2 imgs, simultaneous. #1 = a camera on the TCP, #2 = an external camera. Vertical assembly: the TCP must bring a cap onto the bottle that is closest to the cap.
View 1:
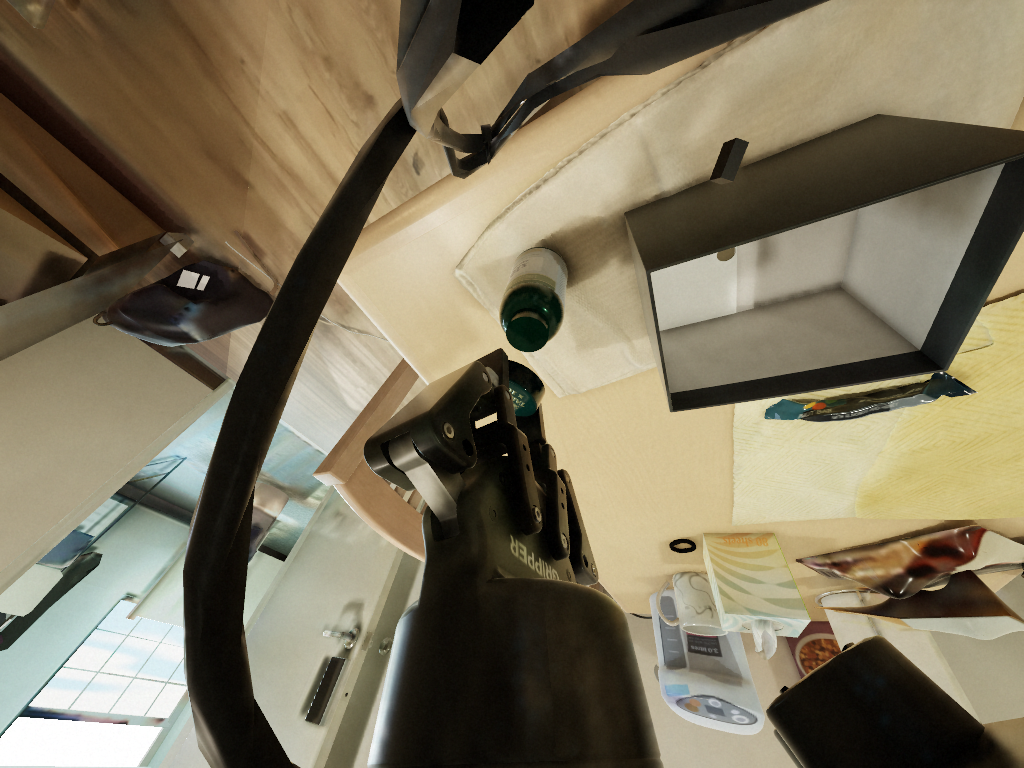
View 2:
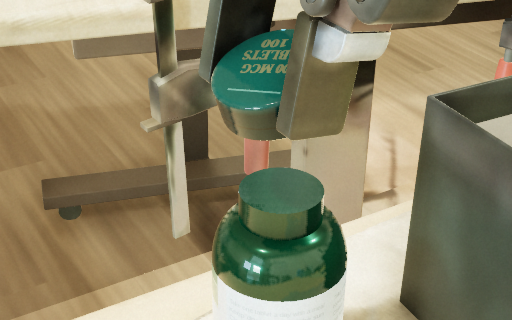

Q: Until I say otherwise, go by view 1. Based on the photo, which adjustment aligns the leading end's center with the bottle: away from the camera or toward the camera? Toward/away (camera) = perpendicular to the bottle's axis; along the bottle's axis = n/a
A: Toward
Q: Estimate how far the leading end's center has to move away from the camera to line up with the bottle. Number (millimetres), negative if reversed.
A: -8.1
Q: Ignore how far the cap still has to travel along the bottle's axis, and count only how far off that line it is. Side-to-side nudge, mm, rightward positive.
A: 0.7 mm
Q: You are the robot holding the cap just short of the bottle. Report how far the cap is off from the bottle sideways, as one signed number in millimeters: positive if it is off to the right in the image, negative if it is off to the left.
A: -0.7 mm
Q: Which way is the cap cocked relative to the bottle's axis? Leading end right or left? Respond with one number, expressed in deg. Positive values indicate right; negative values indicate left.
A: +15
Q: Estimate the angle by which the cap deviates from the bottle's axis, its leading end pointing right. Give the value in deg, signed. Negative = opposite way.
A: +15
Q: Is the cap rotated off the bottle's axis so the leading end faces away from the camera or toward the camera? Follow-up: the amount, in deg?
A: Toward, 13°
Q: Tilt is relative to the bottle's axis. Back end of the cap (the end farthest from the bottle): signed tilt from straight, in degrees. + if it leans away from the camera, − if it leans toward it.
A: 13°
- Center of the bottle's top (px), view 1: (526,335)
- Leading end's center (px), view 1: (516,381)
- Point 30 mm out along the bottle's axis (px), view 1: (521,362)
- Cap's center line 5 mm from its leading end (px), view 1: (513,386)
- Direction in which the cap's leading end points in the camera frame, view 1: [0.43, -0.74, 0.52]
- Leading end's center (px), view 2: (281,99)
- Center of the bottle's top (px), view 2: (281,189)
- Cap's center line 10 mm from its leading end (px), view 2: (273,75)
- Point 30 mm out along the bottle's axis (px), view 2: (283,114)
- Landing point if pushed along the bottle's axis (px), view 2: (278,202)
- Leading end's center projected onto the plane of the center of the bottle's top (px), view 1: (524,344)
